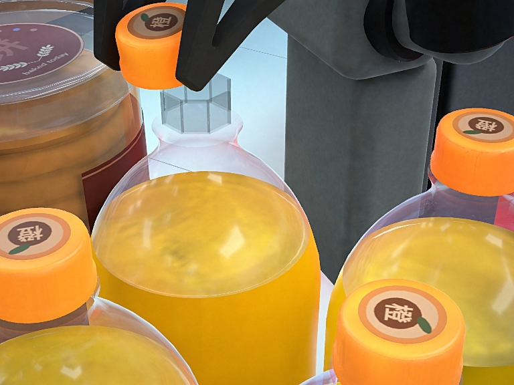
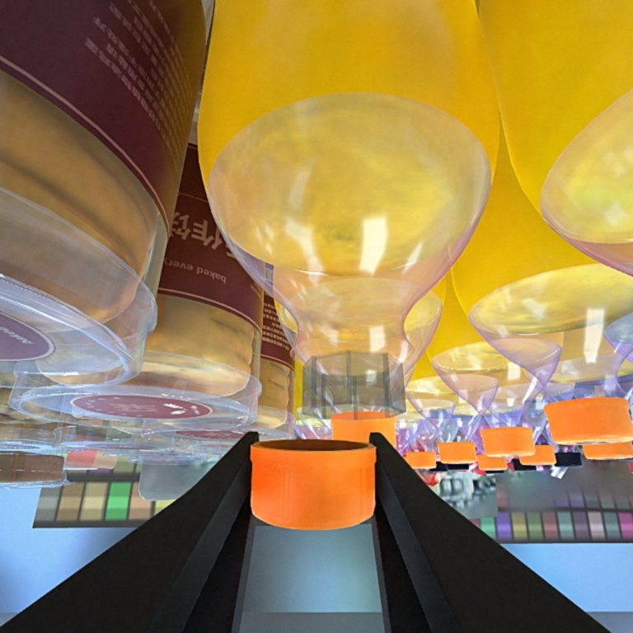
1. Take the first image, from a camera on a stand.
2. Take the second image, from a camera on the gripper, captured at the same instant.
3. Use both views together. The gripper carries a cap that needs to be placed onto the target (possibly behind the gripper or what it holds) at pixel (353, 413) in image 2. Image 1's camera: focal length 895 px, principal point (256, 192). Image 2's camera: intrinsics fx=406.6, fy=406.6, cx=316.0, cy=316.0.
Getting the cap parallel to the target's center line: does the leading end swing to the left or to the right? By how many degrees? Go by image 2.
left, 1 deg

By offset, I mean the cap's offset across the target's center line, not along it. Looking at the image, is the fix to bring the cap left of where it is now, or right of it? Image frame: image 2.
The fix is to bring it right.

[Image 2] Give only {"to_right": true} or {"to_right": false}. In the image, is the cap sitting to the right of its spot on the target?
{"to_right": false}

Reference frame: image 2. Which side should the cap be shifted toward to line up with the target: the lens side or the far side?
the lens side

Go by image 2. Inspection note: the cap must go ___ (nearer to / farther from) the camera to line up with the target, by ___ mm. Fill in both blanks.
Nearer to, 3 mm

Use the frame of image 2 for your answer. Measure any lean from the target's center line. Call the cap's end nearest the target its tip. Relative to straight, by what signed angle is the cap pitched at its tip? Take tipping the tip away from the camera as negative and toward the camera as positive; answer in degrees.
+11°

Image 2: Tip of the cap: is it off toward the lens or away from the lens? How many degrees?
Toward the lens, 11°
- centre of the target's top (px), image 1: (195, 85)
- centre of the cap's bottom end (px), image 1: (166, 63)
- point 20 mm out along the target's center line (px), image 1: (193, 31)
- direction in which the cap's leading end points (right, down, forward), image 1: [0.10, 0.74, 0.67]
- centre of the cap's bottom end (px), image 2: (313, 444)
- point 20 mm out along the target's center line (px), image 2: (356, 499)
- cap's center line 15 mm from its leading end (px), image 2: (312, 508)
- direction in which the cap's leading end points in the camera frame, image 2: [0.01, -0.98, 0.21]
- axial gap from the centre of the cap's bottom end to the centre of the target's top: 7 mm
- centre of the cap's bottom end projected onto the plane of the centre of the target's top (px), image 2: (313, 415)
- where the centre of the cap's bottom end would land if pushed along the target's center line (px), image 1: (167, 82)

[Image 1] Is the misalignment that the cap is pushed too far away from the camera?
Yes

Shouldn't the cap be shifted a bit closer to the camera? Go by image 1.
Yes
